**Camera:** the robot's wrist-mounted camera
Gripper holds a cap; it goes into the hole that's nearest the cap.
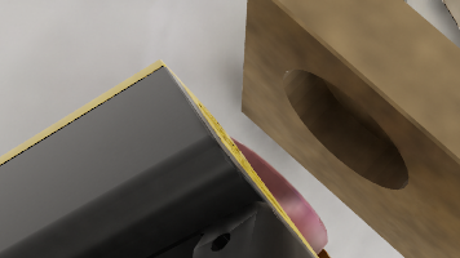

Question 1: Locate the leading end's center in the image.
(270,186)
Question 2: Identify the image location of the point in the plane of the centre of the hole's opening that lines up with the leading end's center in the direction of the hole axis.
(338,115)
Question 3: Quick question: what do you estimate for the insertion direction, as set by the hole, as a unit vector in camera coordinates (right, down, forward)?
[0.67, -0.71, 0.24]
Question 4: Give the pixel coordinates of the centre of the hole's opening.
(344,131)
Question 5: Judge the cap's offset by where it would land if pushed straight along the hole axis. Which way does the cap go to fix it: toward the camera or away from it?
Away from the camera, 5 mm.
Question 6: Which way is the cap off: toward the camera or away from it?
Toward the camera, 5 mm.
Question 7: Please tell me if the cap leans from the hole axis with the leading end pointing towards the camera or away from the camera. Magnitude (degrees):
towards, 1 degree
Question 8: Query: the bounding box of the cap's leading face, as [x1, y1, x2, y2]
[211, 128, 331, 241]
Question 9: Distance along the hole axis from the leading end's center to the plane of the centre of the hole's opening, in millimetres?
21 mm
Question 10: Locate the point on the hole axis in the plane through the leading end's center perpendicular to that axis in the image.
(277,201)
